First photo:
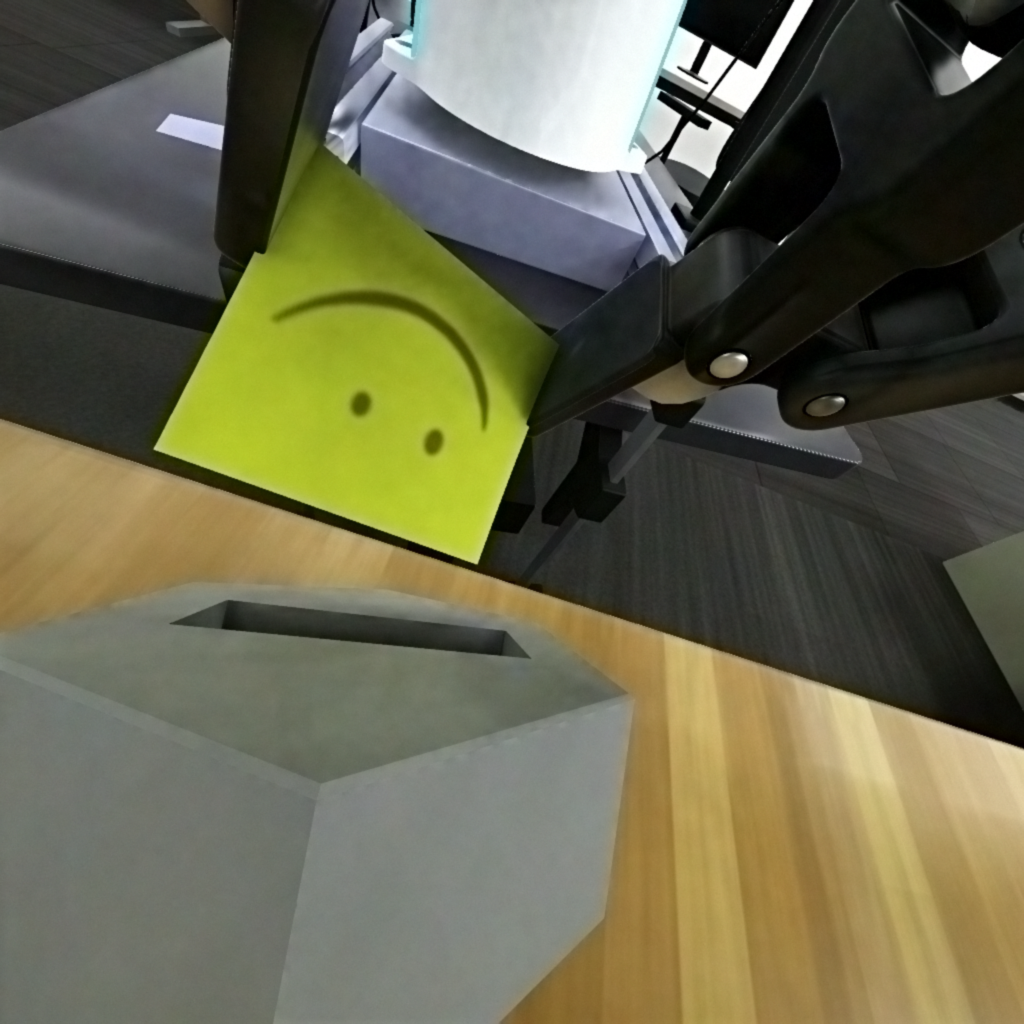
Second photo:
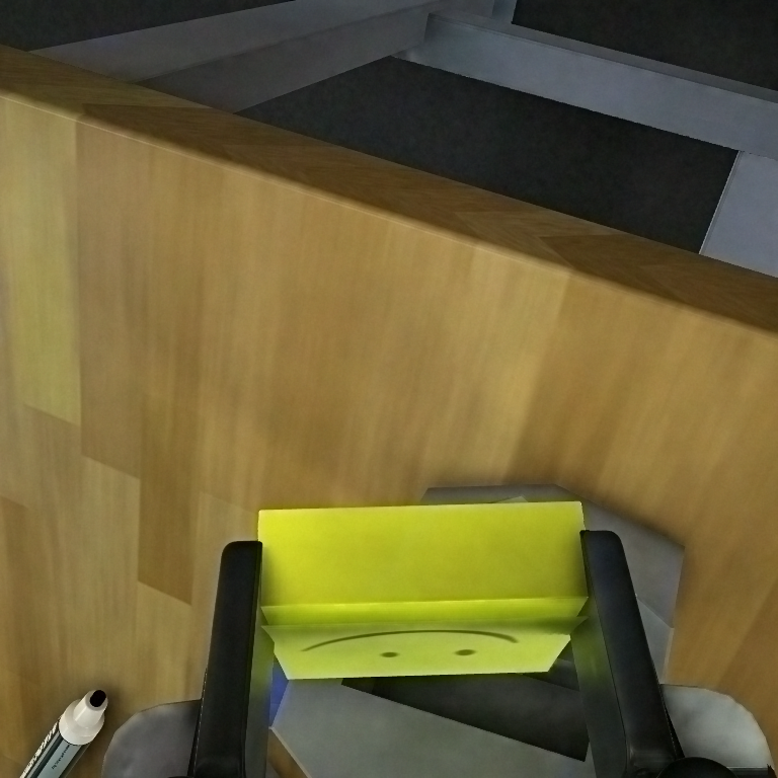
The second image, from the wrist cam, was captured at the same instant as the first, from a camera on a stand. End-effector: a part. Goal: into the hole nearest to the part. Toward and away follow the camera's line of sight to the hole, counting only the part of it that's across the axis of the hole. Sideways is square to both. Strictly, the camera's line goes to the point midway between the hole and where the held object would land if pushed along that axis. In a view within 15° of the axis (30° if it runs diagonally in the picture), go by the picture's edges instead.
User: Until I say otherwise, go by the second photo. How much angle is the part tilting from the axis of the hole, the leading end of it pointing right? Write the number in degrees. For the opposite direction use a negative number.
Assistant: -9
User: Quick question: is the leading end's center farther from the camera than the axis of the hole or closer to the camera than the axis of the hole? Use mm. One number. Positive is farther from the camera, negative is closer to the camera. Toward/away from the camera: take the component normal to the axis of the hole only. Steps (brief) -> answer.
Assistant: The second photo: leading end at [415, 635], hole at [469, 678]
The first photo: leading end at [340, 515], hole at [374, 628]
Let g be the gap along the axis, d the offset away from the second photo's camera, and s the offset to the right in the second photo
s ≈ -5.7 mm
In the second photo it looks 12.1 mm out along the axis: 0.26 g + 0.96 d + 0.05 s = 12.1
In the first photo it looks 18.8 mm out along the axis: 0.97 g + 0.18 d + 0.17 s = 18.8
Solving: g = 18.9 mm, d = 7.8 mm
=> 7.8
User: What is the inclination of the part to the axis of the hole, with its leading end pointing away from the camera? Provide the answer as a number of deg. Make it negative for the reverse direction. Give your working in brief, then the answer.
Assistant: Leading end at [415, 635]
30 mm back along its center line: [419, 589]
If it were straight, that would be at [387, 585]
The difference has a component of 18.0 px closer to the camera
At about 5.4 px/mm, that's 18.0 / 5.4 = 3.3 mm
Its tail end leans asin(3.3 / 30) = 6° that way, so its leading end points farther from the camera
=> 6
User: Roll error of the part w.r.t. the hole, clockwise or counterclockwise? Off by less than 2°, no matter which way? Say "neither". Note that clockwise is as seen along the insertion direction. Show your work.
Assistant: Across its leading end, its midline runs from [288, 638] to [543, 631]
Matched to the hole, that would run from [297, 594] to [540, 677]
So it's rolled about 20° counterclockwise
=> Counterclockwise
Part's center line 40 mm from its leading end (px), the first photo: [421, 326]
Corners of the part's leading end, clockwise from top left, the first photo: [153, 449], [171, 455], [443, 552], [477, 564]
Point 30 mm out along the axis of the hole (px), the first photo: [404, 466]
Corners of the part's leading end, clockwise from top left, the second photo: [289, 599], [538, 592], [547, 671], [287, 679]
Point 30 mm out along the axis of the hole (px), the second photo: [450, 638]
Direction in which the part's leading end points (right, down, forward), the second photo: [0.01, 0.50, 0.86]
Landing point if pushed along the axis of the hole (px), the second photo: [430, 659]
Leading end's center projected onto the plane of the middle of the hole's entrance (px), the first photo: [319, 620]
